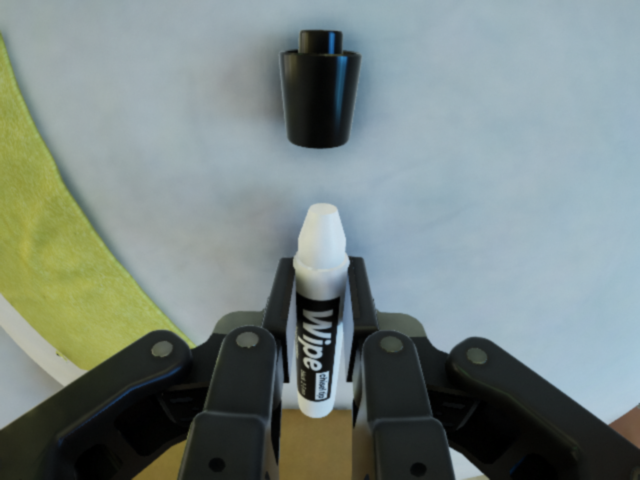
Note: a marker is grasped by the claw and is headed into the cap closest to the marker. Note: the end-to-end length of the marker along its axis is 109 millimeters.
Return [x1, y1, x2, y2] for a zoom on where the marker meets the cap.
[160, 60, 470, 370]
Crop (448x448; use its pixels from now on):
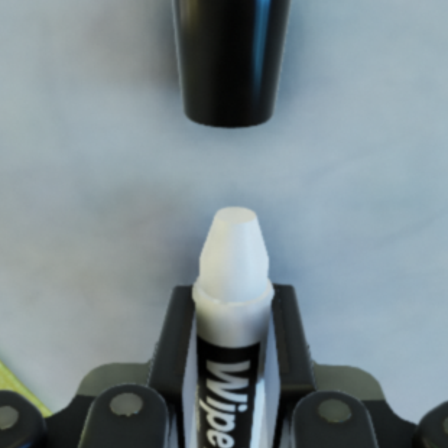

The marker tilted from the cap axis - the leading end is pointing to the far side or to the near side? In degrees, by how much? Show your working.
Leading end at (235, 214)
50 mm back along its center line: (229, 390)
If it were straight, that would be at (229, 366)
The difference has a component of 25.1 px to the near side
At about 3.0 px/mm, that's 25.1 / 3.0 = 8.4 mm
Its tail end leans asin(8.4 / 50) = 10° that way, so its leading end points to the far side
So: 10° to the far side

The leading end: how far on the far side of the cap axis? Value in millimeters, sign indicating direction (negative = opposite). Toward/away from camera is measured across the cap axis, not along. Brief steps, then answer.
Leading end at (235, 214), cap at (228, 111)
Gap along the axis ≈ 20.5 mm
Pushed straight in, it lands at (239, 118)
Its miss has a component of 6.1 px to the near side
Scale that way ≈ 1.94 px/mm
Offset = 6.1 / 1.94 = 3.1 mm
So: -3.1

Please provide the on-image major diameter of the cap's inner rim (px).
81

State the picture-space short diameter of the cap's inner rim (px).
28
